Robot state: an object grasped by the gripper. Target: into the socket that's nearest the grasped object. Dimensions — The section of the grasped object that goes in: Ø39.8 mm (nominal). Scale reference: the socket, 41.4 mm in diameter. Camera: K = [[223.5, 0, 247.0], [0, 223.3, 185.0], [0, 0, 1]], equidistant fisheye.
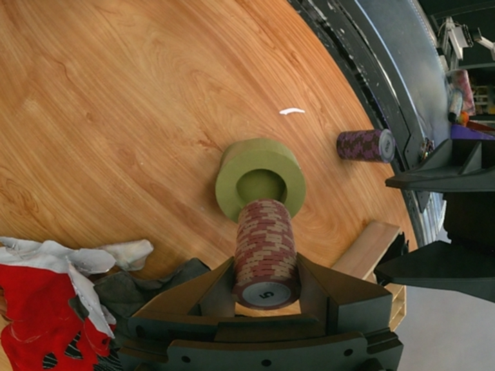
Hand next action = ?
Tilt the object's rear end 5° nearer to the camera, pivoting on its leading end. Shift the object 2 mm to the left and 17 mm nearer to the camera. Then slide it straight in.
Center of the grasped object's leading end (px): [264, 219]
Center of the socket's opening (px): [260, 193]
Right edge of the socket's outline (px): [287, 192]
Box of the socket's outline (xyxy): [234, 168, 287, 215]
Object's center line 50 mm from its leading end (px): [266, 272]
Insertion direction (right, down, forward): [0.04, -0.44, 0.90]
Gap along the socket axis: 11 mm
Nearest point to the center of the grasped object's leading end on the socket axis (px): [261, 200]
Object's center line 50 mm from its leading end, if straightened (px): [266, 268]
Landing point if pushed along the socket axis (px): [264, 211]
